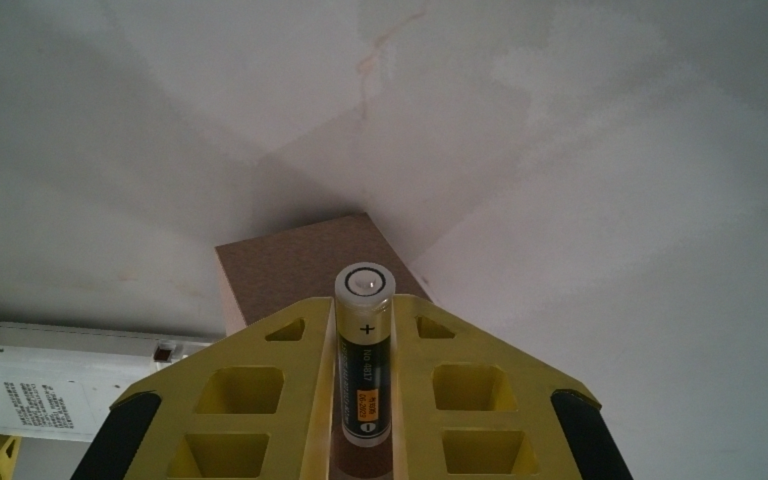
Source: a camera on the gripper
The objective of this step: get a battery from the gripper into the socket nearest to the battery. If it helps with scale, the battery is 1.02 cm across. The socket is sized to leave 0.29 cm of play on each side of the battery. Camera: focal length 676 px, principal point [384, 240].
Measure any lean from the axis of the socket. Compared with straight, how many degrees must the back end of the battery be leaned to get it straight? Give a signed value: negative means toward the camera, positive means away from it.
+4°
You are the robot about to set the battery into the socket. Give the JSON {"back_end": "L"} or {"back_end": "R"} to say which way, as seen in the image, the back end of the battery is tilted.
{"back_end": "L"}
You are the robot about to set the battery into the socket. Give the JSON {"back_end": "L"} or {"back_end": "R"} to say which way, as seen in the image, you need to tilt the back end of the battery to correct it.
{"back_end": "R"}
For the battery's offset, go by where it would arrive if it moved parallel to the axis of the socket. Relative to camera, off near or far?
Far
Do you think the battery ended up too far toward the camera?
No
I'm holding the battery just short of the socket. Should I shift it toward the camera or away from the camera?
I should shift it toward the camera.
